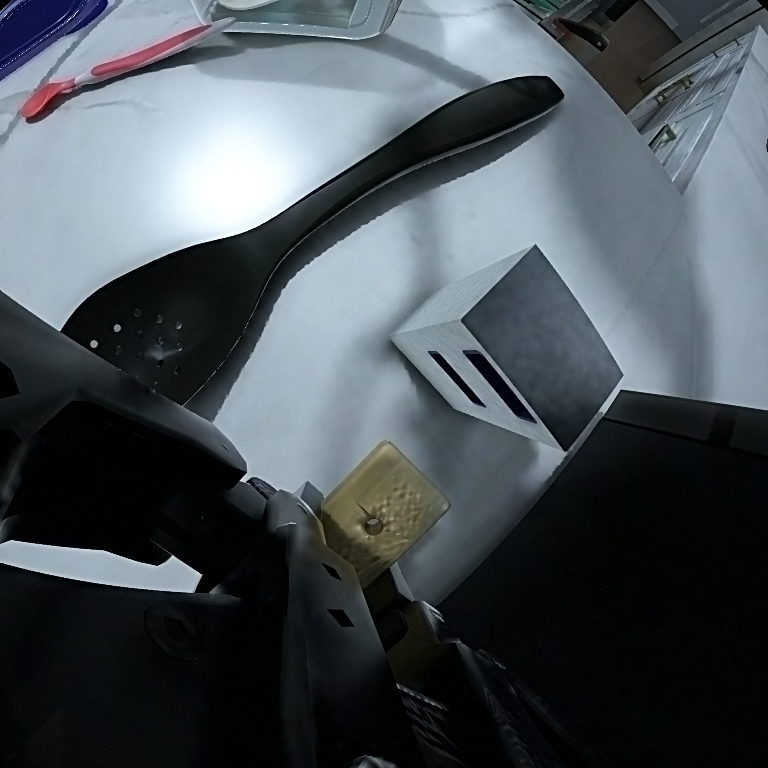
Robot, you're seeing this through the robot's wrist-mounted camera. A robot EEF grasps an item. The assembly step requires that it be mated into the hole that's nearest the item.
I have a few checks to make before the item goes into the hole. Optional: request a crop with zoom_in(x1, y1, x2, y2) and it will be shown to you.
zoom_in(320, 340, 670, 690)
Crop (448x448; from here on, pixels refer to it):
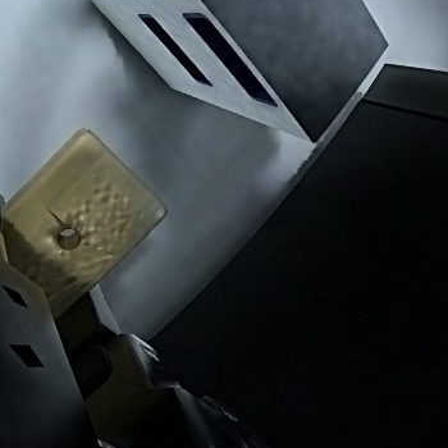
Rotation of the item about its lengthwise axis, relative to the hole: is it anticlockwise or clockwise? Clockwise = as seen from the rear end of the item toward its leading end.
Anticlockwise
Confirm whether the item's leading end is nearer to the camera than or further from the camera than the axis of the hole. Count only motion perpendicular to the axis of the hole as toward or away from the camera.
Nearer
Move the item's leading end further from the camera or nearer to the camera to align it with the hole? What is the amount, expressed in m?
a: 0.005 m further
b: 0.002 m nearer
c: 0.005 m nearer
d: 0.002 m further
a
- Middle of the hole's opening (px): (230, 60)
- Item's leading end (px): (127, 166)
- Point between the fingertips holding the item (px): (11, 256)
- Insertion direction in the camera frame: [0.71, -0.70, 0.08]
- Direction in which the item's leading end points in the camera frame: [0.71, -0.70, 0.09]
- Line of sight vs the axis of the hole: 73°
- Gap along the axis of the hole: 0.033 m
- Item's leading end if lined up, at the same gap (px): (128, 167)
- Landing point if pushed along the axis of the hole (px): (234, 54)
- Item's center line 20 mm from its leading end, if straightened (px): (60, 231)
